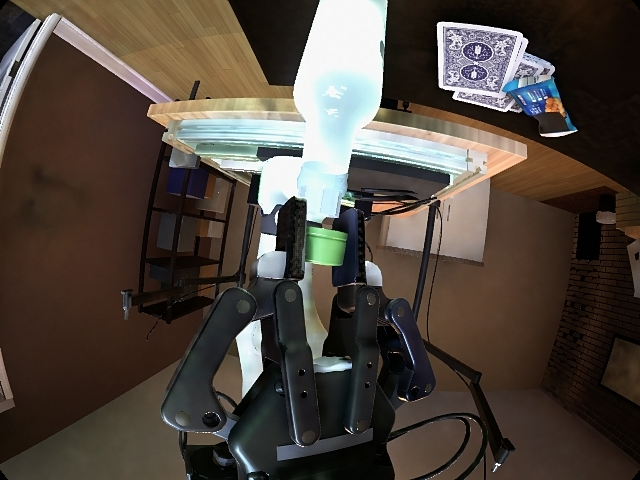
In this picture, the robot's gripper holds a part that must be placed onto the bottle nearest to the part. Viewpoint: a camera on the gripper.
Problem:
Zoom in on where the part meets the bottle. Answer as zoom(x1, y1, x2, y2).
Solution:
zoom(270, 180, 370, 280)
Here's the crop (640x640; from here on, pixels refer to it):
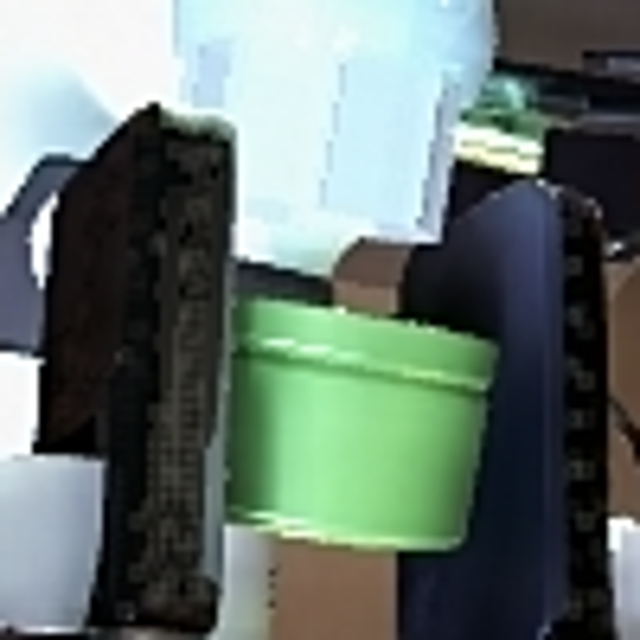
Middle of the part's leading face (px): [321, 315]
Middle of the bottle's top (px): [300, 217]
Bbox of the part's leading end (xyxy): [144, 284, 497, 345]
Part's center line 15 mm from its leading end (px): [289, 508]
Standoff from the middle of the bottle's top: 7.4 mm
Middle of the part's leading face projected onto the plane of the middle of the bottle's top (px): [337, 219]
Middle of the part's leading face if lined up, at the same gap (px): [284, 310]
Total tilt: 1 deg
